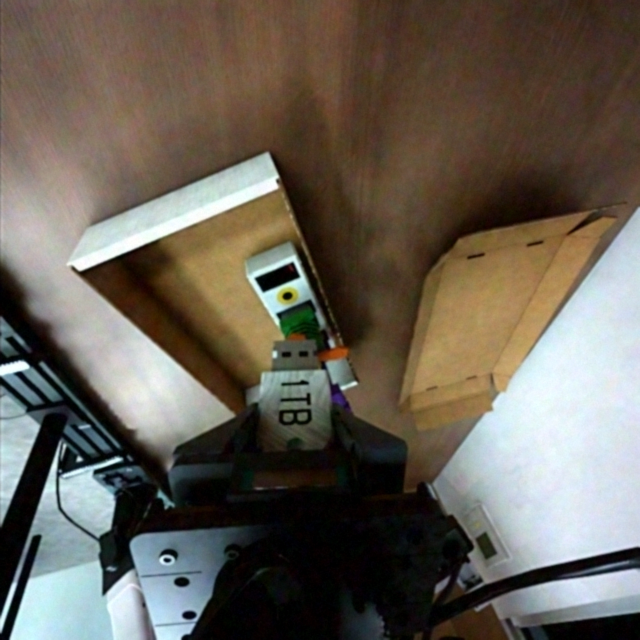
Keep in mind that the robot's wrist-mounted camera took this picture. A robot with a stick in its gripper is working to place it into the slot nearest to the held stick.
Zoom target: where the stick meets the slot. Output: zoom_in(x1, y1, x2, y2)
zoom_in(140, 120, 460, 440)
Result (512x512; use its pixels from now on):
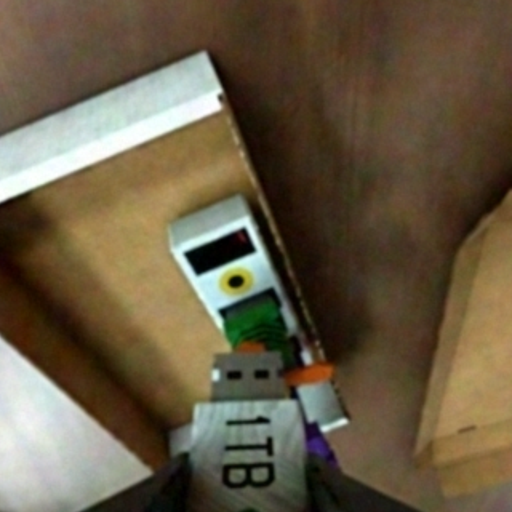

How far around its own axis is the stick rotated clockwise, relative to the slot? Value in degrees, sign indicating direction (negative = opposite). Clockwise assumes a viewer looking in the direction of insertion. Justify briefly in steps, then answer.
Across its leading end, its midline runs from (215, 361) to (281, 359)
Matched to the slot, that would run from (217, 369) to (279, 350)
So it's rolled about 20° clockwise
Answer: 20

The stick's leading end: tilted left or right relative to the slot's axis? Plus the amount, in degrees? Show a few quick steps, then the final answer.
Leading end at (248, 360)
50 mm back along its center line: (248, 436)
If it were straight, that would be at (269, 443)
The difference has a component of 18.3 px left
At about 2.31 px/mm, that's 18.3 / 2.31 = 7.9 mm
Its back end leans asin(7.9 / 50) = 9° that way, so its leading end points right
Answer: right, 9°

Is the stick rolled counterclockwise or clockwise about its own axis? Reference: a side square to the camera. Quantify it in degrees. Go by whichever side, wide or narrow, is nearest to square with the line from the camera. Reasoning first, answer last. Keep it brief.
Across its leading end, its midline runs from (215, 361) to (281, 359)
Square to the camera, that would run from (215, 360) to (281, 359)
So it's rolled about 1° counterclockwise
Answer: counterclockwise, 1°

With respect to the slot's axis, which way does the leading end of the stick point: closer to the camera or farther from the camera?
farther

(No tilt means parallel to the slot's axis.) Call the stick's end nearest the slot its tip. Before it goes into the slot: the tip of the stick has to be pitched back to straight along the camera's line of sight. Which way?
Toward the lens
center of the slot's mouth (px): (220, 252)
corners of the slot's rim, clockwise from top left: (186, 253), (243, 229), (253, 250), (198, 273)
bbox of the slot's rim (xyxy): [186, 229, 253, 273]
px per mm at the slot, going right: 1.6
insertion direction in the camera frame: [-0.24, -0.68, 0.69]
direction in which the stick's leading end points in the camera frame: [-0.07, -0.59, 0.80]
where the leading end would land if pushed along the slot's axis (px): (220, 252)
